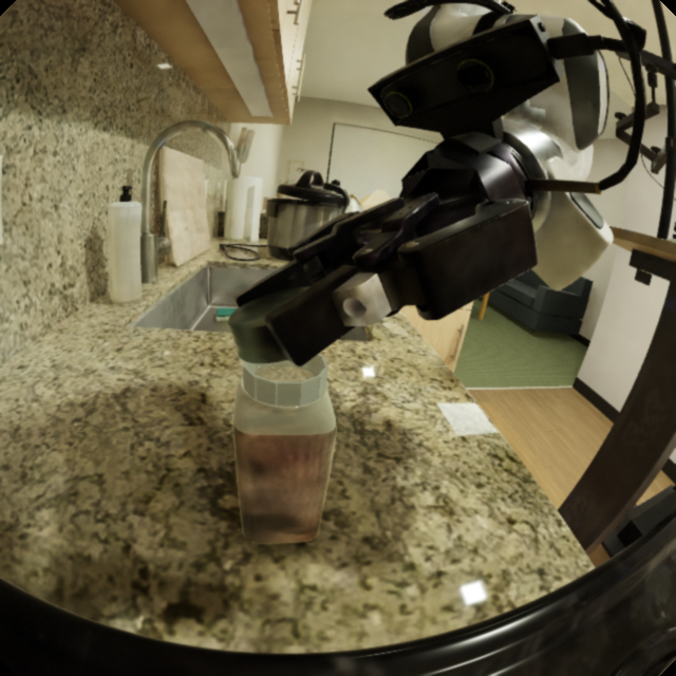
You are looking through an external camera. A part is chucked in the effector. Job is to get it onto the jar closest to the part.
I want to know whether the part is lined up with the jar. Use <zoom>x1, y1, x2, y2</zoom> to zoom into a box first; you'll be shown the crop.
<zoom>220, 280, 370, 430</zoom>
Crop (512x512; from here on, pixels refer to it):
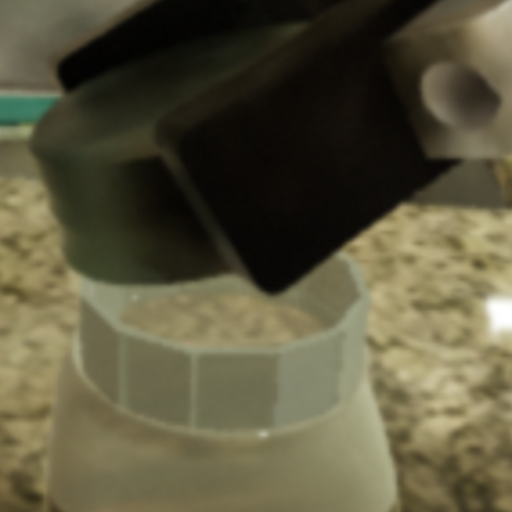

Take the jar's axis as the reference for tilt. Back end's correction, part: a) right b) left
a

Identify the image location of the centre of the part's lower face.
(229, 198)

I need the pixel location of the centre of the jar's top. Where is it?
(224, 278)

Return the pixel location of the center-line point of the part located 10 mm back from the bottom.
(208, 126)

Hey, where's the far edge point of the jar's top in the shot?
(227, 216)

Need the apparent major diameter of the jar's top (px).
290 px

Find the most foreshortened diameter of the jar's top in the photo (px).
138 px

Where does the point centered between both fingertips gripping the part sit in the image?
(126, 176)

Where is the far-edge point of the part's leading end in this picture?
(234, 139)

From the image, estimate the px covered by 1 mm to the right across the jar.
7.5

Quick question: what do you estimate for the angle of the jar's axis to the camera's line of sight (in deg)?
62°

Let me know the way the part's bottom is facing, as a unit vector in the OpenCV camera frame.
[0.21, 0.89, 0.40]

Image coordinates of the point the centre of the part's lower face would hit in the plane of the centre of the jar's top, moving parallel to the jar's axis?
(224, 278)
